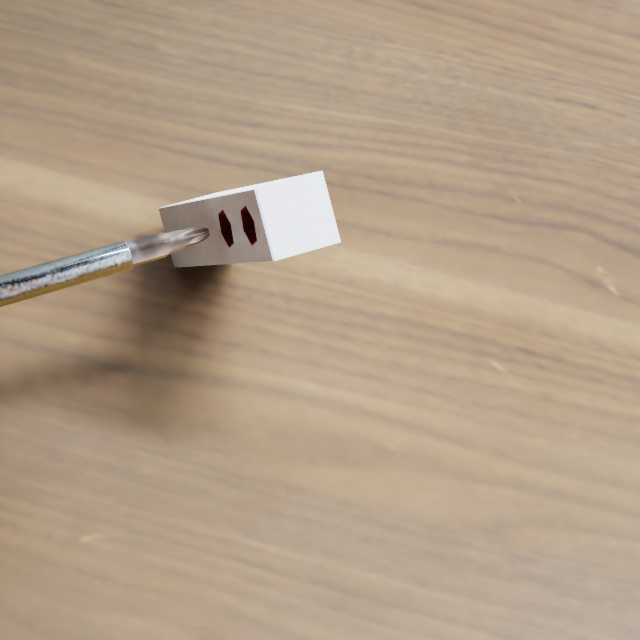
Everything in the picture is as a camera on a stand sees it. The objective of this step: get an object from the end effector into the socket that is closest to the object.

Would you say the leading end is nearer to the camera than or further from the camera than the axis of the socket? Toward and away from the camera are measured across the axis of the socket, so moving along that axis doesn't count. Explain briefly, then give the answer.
Leading end at (208, 231), socket at (226, 228)
Gap along the axis ≈ 3.7 mm
Pushed straight in, it lands at (220, 228)
Its miss has a component of 5.4 px further from the camera
Scale that way ≈ 1.0 px/mm
Offset = 5.4 / 1.0 = 5.4 mm
Answer: further
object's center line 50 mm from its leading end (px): (40, 279)
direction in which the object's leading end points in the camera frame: [0.90, -0.28, 0.34]
